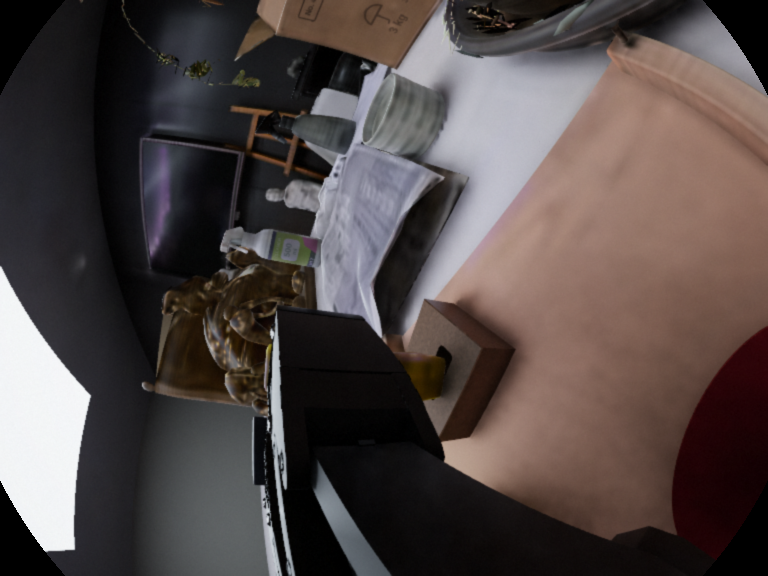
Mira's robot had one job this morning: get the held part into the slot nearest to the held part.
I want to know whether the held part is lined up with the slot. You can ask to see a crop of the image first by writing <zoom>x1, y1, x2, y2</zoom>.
<zoom>360, 300, 490, 430</zoom>
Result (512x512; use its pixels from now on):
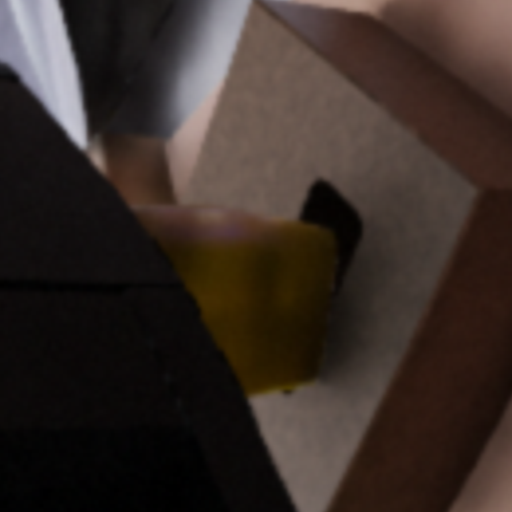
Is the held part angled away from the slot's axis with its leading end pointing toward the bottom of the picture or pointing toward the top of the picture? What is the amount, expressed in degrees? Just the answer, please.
0 degrees
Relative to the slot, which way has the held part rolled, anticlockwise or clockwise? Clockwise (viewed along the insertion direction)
anticlockwise
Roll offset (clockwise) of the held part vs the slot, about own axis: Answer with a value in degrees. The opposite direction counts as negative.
-22
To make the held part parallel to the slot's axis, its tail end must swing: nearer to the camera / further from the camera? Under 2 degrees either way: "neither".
nearer
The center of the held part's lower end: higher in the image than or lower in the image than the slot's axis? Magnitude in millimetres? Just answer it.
lower, 2.3 mm
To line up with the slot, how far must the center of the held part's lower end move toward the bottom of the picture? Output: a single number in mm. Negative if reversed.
-2.3
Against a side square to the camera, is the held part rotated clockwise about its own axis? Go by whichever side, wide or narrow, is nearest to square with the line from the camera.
yes
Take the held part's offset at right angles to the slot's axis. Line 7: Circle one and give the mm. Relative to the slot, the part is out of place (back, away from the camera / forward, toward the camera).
Forward, toward the camera, 4.7 mm
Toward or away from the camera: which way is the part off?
Toward the camera
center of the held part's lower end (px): (318, 304)
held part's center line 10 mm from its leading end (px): (255, 305)
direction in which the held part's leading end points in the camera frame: [0.93, 0.13, 0.35]
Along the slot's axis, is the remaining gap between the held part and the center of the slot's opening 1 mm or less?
yes
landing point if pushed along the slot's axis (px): (322, 304)
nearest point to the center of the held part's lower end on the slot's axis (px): (299, 288)
